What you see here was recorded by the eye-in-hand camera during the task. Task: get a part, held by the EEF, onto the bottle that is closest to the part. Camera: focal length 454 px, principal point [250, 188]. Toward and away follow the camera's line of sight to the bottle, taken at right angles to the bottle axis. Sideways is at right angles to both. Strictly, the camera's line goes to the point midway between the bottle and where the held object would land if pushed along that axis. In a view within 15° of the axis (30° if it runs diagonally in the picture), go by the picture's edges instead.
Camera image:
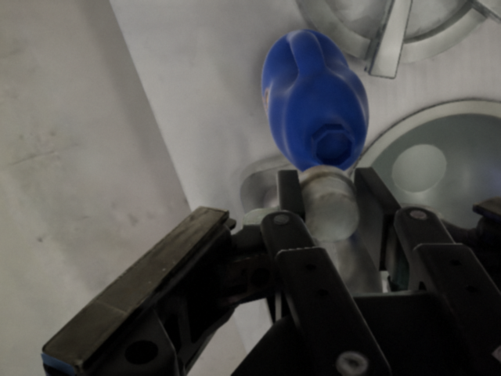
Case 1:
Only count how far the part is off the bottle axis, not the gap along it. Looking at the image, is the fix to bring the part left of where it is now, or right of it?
The fix is to bring it right.
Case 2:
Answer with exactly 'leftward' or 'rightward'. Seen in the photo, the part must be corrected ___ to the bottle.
rightward
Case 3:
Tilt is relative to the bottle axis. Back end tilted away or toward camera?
toward
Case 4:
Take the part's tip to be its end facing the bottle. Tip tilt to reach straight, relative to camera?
8° toward the camera.
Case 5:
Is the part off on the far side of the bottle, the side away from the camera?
Yes
